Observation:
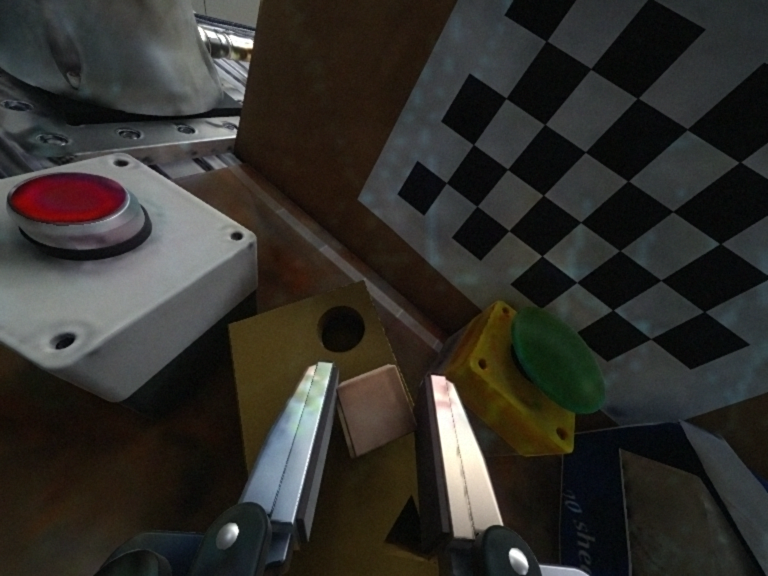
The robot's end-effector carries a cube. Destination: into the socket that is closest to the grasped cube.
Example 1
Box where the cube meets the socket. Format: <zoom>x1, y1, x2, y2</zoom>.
<zoom>280, 300, 460, 480</zoom>
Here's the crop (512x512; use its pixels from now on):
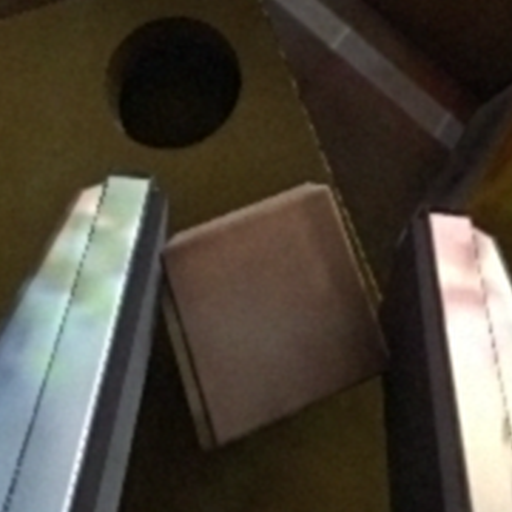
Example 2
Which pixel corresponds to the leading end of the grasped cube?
(266, 282)
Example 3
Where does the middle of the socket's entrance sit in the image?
(253, 329)
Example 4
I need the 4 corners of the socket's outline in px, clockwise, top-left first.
(154, 280), (298, 220), (358, 380), (202, 453)
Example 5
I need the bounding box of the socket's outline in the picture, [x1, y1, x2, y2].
[154, 220, 358, 453]
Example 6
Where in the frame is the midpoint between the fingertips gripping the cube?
(281, 229)
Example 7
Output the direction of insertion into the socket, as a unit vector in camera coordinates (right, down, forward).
[-0.03, 0.43, 0.90]
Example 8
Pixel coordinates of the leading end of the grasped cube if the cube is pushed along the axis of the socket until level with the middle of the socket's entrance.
(266, 283)
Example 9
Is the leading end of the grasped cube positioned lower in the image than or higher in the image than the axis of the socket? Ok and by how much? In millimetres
Higher, 6 mm
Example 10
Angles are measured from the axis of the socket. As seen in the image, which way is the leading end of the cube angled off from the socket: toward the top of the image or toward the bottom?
top
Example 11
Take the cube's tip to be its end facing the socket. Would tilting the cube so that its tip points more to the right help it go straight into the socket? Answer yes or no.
yes
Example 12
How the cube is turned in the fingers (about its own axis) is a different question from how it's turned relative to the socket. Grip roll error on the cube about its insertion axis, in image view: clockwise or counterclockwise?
counterclockwise
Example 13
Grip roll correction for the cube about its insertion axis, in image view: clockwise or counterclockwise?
clockwise
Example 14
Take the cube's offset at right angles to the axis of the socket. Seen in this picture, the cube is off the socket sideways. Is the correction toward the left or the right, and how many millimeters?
Toward the left, 2 mm
